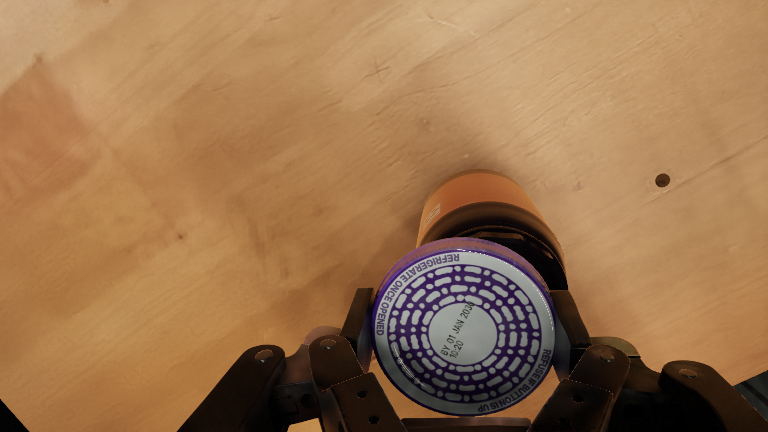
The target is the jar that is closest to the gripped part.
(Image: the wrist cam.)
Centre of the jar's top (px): x=494, y=304
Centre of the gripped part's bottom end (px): x=461, y=324
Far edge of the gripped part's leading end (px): x=473, y=403
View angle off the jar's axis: 26°
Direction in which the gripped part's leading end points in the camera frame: [0.13, -0.25, 0.96]
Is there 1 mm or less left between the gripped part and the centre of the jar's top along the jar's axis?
No
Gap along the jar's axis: 23.7 mm
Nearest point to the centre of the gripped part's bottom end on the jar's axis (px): x=500, y=332
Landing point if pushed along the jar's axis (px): x=460, y=297
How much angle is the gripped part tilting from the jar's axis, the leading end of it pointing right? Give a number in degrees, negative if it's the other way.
0
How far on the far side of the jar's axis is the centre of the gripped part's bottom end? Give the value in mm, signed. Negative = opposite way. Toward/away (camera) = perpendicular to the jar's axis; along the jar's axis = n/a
-5.0
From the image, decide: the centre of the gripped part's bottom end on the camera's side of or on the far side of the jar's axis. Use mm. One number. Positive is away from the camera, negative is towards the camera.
-5.0
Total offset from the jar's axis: 14.2 mm
